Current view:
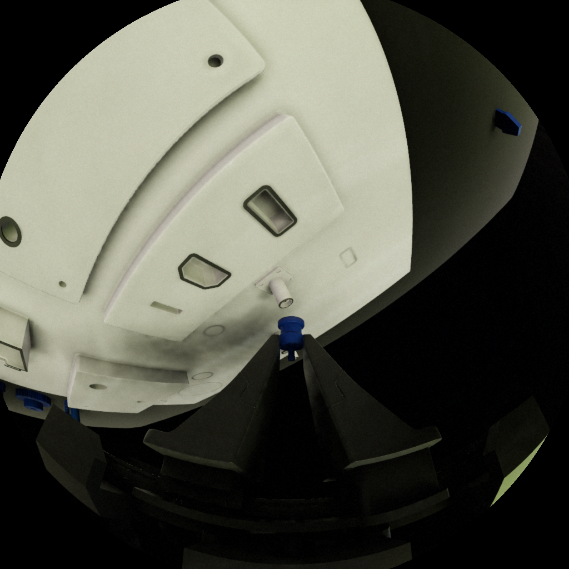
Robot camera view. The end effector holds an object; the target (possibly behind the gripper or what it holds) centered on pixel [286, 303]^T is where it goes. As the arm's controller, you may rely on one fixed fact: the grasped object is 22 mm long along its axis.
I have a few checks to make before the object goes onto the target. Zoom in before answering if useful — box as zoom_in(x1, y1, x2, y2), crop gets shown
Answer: zoom_in(240, 290, 340, 390)
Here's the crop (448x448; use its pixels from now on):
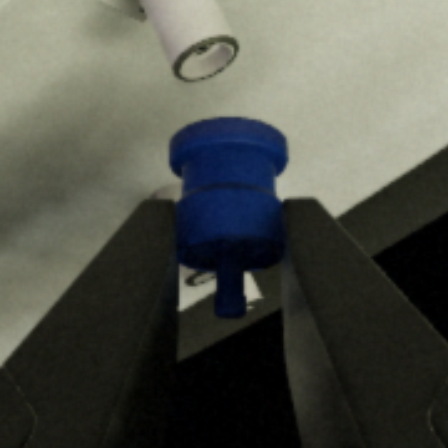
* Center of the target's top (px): (207, 61)
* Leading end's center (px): (228, 142)
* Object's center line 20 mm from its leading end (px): (230, 300)
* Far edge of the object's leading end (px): (238, 166)
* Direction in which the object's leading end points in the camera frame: [0.00, -0.81, 0.59]
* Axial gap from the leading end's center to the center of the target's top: 7 mm
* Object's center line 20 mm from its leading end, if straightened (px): (298, 286)
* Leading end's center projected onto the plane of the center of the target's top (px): (206, 97)
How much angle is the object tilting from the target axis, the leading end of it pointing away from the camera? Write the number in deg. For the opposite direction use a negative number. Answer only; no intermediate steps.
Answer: 6
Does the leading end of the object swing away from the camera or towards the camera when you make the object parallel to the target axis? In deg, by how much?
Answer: Towards, 6°
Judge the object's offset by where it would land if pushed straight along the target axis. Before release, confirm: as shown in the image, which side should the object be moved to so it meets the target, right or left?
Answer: Right
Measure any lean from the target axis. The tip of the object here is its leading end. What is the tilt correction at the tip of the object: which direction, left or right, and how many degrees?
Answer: Left, 22°
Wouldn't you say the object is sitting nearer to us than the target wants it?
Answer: No
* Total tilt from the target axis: 23°
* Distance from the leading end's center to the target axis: 9 mm
